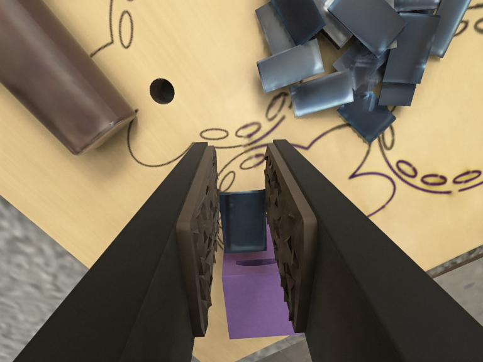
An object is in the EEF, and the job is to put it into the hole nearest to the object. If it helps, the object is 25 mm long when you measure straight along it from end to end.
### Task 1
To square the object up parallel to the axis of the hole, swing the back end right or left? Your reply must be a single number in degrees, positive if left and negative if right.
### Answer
0
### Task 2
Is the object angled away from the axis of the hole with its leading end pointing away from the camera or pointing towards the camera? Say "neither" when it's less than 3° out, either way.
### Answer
neither
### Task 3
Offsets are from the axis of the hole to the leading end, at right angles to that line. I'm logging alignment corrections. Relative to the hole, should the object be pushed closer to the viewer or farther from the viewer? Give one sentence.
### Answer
It should be pushed farther from the viewer.
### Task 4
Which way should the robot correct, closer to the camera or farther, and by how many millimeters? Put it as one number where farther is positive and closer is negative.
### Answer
+3.7 mm
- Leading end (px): (245, 251)
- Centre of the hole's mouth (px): (258, 262)
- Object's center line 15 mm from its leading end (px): (243, 216)
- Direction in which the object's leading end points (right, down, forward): [0.06, 0.92, 0.40]
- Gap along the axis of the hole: 8.6 mm
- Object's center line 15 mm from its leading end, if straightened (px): (243, 216)
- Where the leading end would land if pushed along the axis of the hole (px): (246, 269)
